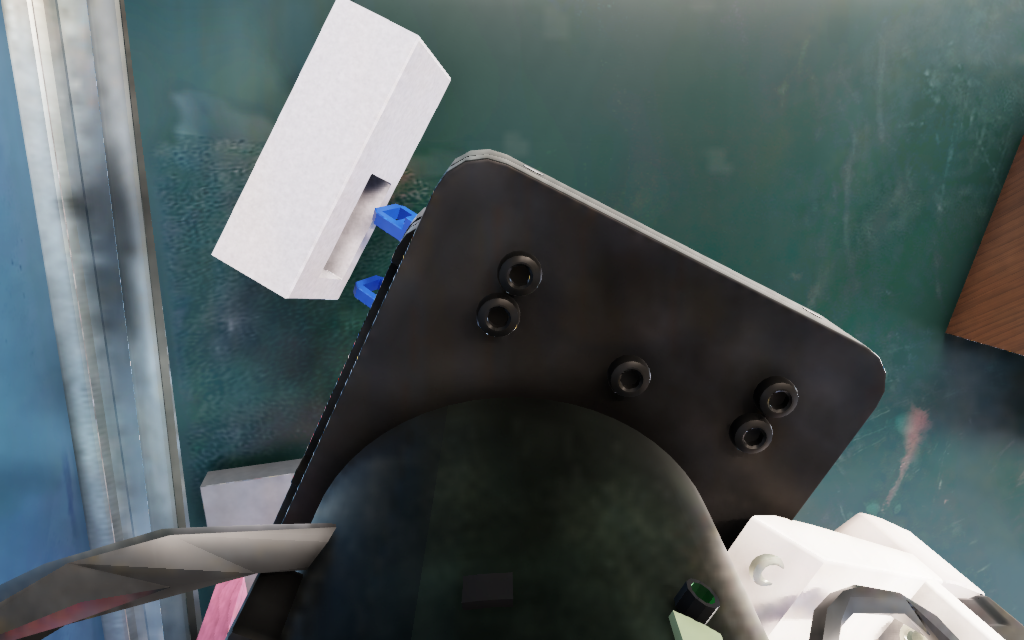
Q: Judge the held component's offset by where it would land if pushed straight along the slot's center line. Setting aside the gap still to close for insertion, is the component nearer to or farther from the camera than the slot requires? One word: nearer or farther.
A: farther
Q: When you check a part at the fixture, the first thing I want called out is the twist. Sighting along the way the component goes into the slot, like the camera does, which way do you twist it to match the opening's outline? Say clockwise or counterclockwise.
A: clockwise
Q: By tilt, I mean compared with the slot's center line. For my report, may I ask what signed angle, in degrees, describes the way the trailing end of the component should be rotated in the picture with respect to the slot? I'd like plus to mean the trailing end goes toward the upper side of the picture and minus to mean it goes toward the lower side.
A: +4°
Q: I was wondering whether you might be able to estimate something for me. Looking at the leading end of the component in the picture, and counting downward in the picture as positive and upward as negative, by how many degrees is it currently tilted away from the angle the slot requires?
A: -4°
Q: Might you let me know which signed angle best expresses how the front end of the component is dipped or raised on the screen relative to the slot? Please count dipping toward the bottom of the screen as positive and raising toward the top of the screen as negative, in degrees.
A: -4°
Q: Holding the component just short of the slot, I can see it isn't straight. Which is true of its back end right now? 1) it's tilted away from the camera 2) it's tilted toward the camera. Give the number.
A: 2
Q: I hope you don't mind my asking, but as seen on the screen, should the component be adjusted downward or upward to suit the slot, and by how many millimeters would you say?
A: Upward, 2.4 mm
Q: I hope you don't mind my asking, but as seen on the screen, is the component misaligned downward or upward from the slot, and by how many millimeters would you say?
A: Downward, 2.4 mm
